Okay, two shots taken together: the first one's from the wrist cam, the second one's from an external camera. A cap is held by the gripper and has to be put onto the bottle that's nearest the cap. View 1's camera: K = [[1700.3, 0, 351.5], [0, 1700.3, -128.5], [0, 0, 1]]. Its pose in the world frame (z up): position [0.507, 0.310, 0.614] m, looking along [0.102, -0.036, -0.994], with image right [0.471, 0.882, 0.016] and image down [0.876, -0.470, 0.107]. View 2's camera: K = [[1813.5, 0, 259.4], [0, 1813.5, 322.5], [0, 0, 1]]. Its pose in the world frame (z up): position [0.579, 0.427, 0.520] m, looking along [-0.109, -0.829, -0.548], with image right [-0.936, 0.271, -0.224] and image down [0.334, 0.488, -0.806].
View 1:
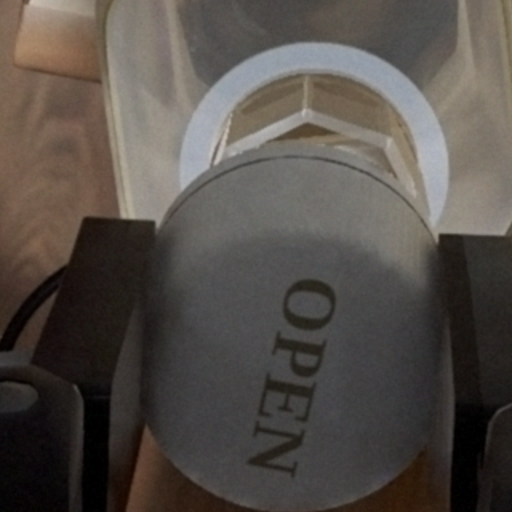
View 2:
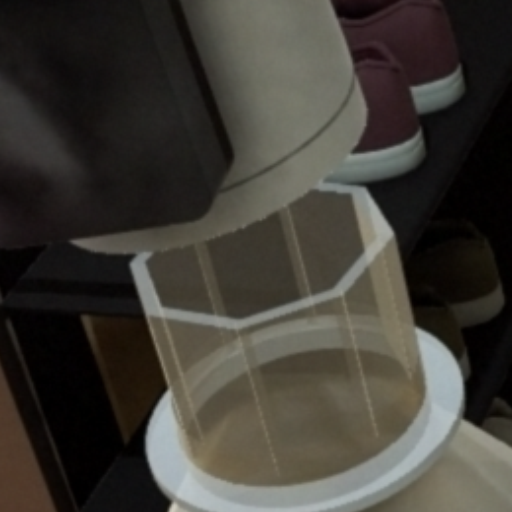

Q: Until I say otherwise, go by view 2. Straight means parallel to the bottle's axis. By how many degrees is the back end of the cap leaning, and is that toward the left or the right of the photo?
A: 5°, toward the left.
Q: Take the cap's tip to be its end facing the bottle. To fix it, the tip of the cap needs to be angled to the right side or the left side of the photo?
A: It needs to be angled to the left side.
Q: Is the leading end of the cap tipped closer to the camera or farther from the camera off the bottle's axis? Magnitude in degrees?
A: closer, 2 degrees
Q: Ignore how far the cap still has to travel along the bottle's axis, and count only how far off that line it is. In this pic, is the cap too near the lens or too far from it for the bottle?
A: Too far
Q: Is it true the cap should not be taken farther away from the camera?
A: Yes
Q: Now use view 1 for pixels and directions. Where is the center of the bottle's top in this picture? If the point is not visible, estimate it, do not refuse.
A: (312, 224)
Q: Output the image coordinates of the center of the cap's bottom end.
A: (295, 280)
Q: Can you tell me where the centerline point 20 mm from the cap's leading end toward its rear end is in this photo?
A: (290, 374)
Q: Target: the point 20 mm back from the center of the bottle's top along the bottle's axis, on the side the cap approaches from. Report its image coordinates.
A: (311, 287)
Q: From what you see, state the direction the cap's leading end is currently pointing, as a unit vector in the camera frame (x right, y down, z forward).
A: [-0.01, -0.20, 0.98]
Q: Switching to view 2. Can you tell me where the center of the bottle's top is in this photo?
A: (259, 248)
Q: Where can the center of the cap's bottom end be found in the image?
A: (209, 160)
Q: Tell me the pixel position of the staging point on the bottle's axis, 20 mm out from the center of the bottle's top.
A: (208, 61)
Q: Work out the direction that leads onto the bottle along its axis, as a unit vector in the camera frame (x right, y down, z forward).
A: [0.22, 0.81, 0.55]
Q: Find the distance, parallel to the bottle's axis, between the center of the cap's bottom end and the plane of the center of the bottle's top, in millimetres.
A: 9.0 mm
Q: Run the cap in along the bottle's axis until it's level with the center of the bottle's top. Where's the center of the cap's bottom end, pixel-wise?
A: (231, 240)
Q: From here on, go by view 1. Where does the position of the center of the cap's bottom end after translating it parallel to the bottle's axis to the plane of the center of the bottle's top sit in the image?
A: (296, 252)
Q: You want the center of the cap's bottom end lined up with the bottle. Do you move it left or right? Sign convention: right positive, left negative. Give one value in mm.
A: 1.6
